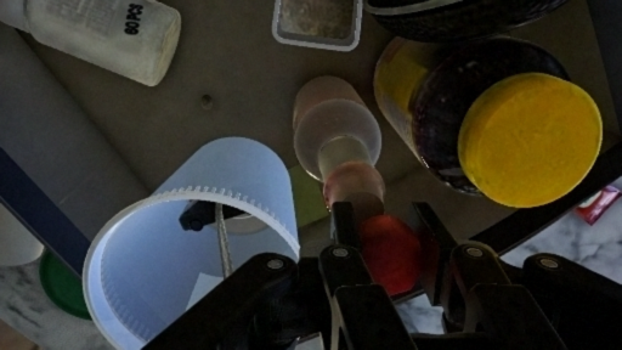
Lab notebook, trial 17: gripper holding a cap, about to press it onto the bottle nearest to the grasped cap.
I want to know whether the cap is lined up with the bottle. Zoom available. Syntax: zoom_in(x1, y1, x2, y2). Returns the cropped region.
zoom_in(330, 170, 460, 300)
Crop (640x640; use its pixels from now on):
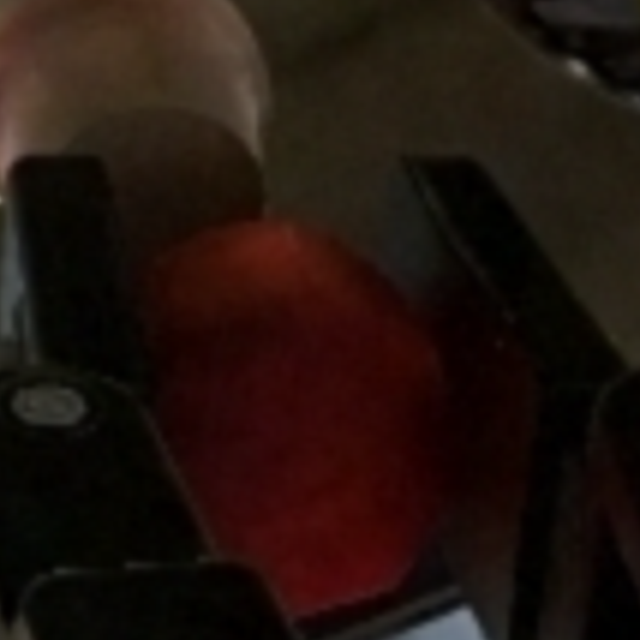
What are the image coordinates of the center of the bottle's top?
(153, 212)
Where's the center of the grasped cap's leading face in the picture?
(251, 372)
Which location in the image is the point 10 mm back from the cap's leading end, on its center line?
(277, 435)
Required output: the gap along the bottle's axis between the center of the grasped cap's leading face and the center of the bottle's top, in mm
10.4
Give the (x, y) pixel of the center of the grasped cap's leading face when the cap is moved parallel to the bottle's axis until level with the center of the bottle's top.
(226, 304)
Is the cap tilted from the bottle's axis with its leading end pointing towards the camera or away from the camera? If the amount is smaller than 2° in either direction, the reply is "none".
Away
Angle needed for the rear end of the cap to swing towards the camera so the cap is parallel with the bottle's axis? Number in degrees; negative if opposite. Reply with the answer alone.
-4.8
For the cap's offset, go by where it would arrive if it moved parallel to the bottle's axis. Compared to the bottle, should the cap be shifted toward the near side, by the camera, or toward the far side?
Toward the near side, 9.9 mm.
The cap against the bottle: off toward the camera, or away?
away
